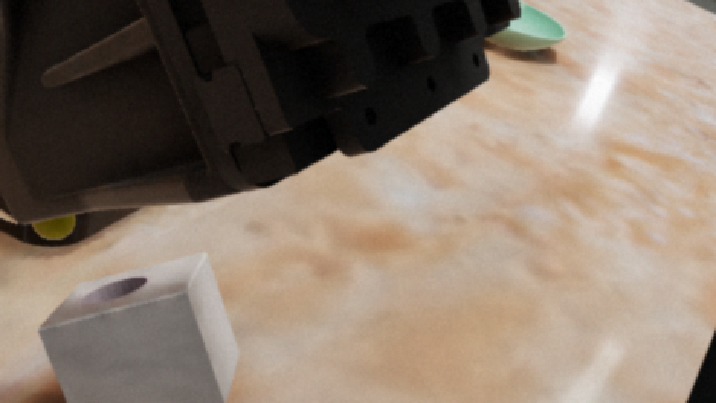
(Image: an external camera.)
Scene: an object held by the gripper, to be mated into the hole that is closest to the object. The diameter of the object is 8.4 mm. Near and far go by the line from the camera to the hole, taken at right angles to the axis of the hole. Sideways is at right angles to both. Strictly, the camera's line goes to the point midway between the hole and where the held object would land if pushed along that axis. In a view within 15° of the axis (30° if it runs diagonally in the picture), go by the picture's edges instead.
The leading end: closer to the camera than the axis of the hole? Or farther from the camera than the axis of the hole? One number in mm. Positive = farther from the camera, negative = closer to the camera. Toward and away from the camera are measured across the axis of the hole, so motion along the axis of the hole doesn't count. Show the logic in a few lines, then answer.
Leading end at [61, 238], hole at [114, 290]
Gap along the axis ≈ 13.2 mm
Pushed straight in, it lands at [82, 295]
Its miss has a component of 5.6 px farther from the camera
Scale that way ≈ 1.18 px/mm
Offset = 5.6 / 1.18 = 4.7 mm
Final answer: 4.7
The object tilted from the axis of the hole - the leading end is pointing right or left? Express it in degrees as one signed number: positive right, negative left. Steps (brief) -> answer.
Leading end at [61, 238]
10 mm back along its center line: [43, 193]
If it were straight, that would be at [44, 193]
The difference has a component of 1.2 px left
At about 5.57 px/mm, that's 1.2 / 5.57 = 0.2 mm
Its rear end leans asin(0.2 / 10) = 1° that way, so its leading end points right
Final answer: 1
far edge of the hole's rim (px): [111, 283]
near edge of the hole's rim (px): [118, 297]
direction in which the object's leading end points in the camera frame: [0.21, 0.93, 0.29]
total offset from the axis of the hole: 7.6 mm
